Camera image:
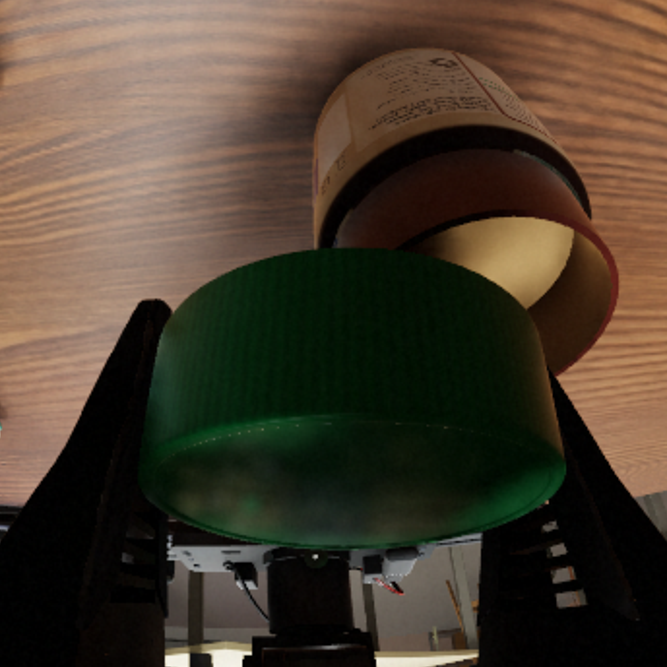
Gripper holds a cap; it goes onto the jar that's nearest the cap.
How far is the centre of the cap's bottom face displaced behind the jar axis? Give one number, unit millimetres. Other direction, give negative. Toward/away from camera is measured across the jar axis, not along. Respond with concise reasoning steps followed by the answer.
Leading end at [349, 383], jar at [485, 328]
Gap along the axis ≈ 12.3 mm
Pushed straight on, it lands at [344, 331]
Its miss has a component of 27.3 px toward the viewer
Scale that way ≈ 3.31 px/mm
Offset = 27.3 / 3.31 = 8.2 mm
So: -8.2
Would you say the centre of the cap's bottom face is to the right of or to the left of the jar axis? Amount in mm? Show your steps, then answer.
Leading end at [349, 383], jar at [485, 328]
Gap along the axis ≈ 12.3 mm
Pushed straight on, it lands at [344, 331]
Its miss has a component of 139.1 px to the left
Scale that way ≈ 5.08 px/mm
Offset = 139.1 / 5.08 = 27.4 mm
So: left, 27.4 mm
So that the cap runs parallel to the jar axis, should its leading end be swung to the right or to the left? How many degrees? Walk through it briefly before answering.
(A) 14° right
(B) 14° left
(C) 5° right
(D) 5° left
Leading end at [349, 383]
20 mm back along its center line: [351, 490]
If it were straight, that would be at [360, 485]
The difference has a component of 11.1 px to the left
At about 6.22 px/mm, that's 11.1 / 6.22 = 1.8 mm
Its rear end leans asin(1.8 / 20) = 5° that way, so its leading end points to the right
So: D
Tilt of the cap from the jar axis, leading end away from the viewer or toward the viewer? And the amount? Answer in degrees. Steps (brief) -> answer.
Leading end at [349, 383]
20 mm back along its center line: [351, 490]
If it were straight, that would be at [360, 485]
The difference has a component of 4.7 px away from the viewer
At about 2.8 px/mm, that's 4.7 / 2.8 = 1.7 mm
Its rear end leans asin(1.7 / 20) = 5° that way, so its leading end points toward the viewer
So: toward, 5°
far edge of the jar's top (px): [489, 404]
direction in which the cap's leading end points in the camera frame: [-0.04, -0.83, 0.56]
